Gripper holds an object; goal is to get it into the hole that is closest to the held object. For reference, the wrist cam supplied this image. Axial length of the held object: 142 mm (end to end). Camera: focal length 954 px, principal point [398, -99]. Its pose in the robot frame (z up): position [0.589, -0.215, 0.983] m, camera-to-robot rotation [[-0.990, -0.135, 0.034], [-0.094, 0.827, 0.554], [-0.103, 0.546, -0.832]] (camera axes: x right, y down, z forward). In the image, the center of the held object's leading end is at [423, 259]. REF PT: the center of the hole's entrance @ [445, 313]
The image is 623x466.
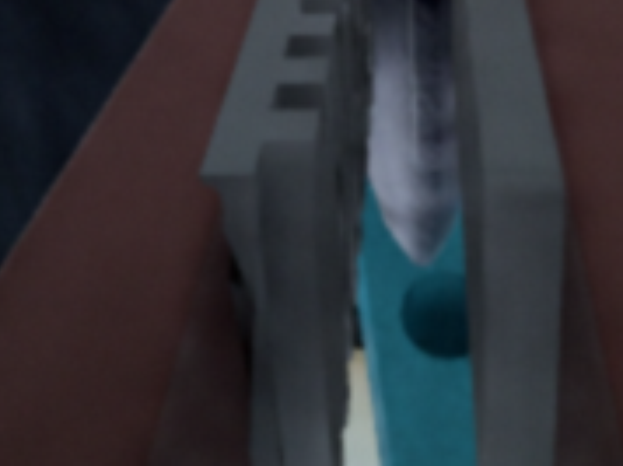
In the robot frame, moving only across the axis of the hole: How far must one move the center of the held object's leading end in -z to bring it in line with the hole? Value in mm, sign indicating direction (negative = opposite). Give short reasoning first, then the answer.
Move right ≈ 2.4 mm, along [-0.99, -0.12, -0.07]
Move away from the camera ≈ 3.1 mm, along [0.07, 0.01, -1.00]
z: 2.4 × -0.07 + 3.1 × -1.0 = -3.3 mm
So: 3.3
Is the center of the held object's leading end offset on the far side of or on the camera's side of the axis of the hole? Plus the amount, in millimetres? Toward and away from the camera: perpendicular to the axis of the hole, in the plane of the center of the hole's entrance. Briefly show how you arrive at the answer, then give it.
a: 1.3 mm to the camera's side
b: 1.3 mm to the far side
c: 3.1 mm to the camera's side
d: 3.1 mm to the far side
Leading end at [423, 259], hole at [445, 313]
Gap along the axis ≈ 14.1 mm
Pushed straight in, it lands at [424, 337]
Its miss has a component of 25.1 px towards the camera
Scale that way ≈ 7.99 px/mm
Offset = 25.1 / 7.99 = 3.1 mm
So: c
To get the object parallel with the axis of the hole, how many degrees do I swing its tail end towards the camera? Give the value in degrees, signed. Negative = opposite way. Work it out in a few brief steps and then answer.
If it were straight, the object would be seen about 36° from end-on
It's seen about 35° from end-on
Its tail end leans 36 - 35 = 1° towards the camera, so its leading end points away from the camera
So: -1
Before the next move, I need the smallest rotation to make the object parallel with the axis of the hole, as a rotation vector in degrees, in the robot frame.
[1, 0, -1]
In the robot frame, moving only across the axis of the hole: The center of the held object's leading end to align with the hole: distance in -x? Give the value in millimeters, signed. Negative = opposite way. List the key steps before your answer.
Move right ≈ 2.4 mm, along [-0.99, -0.12, -0.07]
Move away from the camera ≈ 3.1 mm, along [0.07, 0.01, -1.00]
x: 2.4 × -0.99 + 3.1 × 0.07 = -2.2 mm
So: 2.2
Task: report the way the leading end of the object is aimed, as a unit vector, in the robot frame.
[-0.13, 0.99, -0.02]
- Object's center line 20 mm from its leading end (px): [419, 127]
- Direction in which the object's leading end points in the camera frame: [0.03, 0.83, 0.56]
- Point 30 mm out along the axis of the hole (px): [446, 130]
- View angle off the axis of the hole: 34°
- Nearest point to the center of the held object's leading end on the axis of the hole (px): [445, 234]
